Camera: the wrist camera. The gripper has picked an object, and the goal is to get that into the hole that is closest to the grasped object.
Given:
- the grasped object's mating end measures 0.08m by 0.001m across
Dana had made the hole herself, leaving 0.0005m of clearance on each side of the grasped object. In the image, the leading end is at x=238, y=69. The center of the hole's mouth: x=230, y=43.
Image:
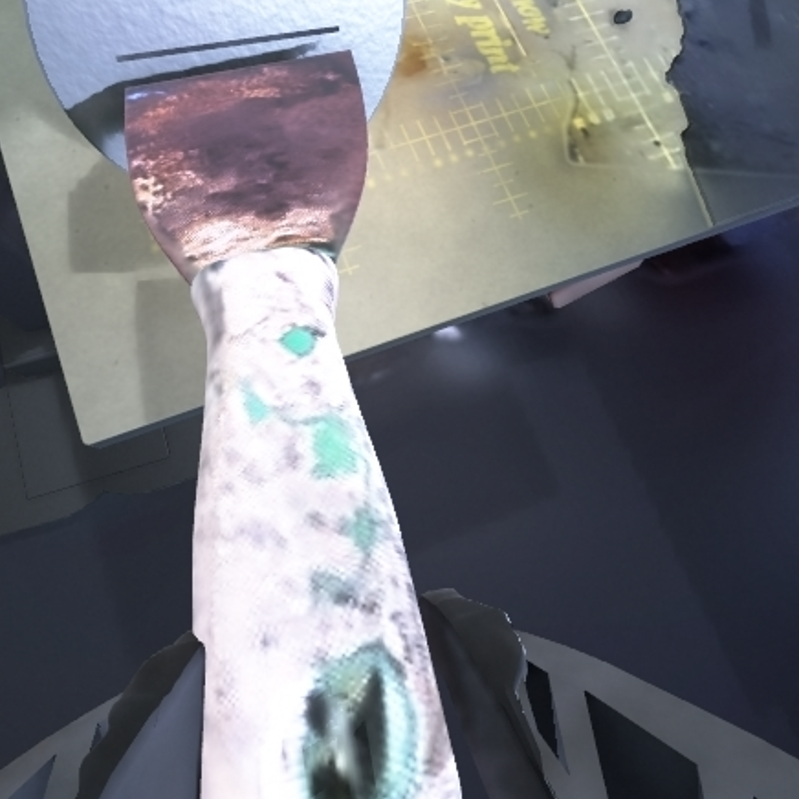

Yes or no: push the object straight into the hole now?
No. Swing the object's back end 5 degrees right, pivoting on its leading end. Roll it 4 degrees clockwise, as seen from its back end. Shift the object 3.5 mm closer to the camera. Then push it straight in.
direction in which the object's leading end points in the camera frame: [-0.15, -0.80, 0.58]
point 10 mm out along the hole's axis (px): x=234, y=55
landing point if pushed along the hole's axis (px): x=232, y=54
